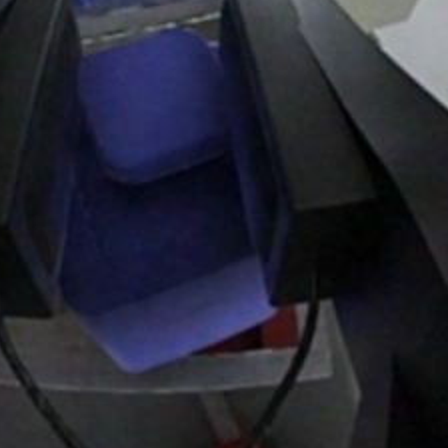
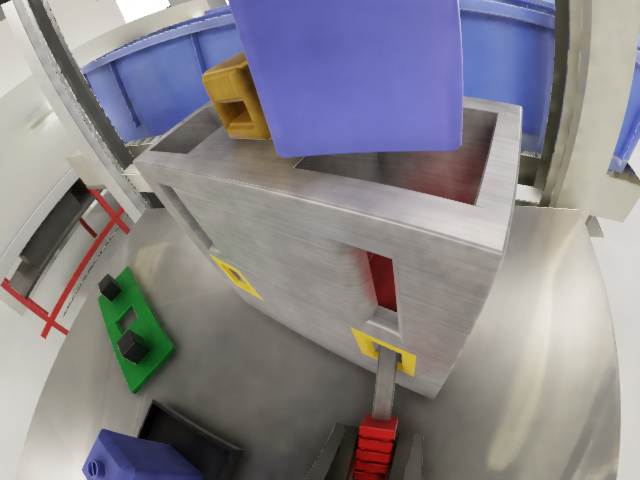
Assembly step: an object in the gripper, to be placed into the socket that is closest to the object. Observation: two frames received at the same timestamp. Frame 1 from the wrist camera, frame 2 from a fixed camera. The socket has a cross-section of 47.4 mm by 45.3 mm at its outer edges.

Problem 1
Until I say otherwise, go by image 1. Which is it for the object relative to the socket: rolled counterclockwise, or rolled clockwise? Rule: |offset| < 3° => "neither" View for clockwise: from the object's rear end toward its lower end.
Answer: Counterclockwise
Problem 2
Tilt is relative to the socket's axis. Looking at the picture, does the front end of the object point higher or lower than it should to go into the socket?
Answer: lower
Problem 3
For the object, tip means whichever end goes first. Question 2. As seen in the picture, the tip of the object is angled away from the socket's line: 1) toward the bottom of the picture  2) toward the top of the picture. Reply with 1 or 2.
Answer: 1
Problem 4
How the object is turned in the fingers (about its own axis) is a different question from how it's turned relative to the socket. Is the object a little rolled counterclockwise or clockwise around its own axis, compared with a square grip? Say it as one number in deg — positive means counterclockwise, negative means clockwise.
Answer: +20
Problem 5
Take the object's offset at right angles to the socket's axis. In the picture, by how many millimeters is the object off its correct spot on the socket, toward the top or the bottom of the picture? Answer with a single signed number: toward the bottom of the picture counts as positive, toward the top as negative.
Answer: +1 mm
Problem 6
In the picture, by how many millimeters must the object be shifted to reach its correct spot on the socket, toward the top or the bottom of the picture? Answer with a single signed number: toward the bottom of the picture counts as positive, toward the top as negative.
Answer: -1 mm
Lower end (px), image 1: (173, 280)
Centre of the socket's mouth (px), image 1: (207, 278)
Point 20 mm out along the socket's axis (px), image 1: (209, 262)
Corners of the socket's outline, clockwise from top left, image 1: (124, 209), (280, 202), (299, 346), (124, 357)
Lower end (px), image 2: (371, 118)
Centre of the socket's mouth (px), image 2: (405, 133)
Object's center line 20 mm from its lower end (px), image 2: (361, 50)
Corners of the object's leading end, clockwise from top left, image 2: (315, 102), (440, 94), (464, 152), (272, 160)
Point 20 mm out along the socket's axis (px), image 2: (396, 65)
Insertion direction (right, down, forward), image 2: [0.26, 0.64, 0.72]
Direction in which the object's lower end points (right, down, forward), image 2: [0.21, 0.70, 0.68]
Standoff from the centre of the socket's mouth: 4 mm
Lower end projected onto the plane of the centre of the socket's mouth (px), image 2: (374, 131)
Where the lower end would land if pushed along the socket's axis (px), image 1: (173, 283)
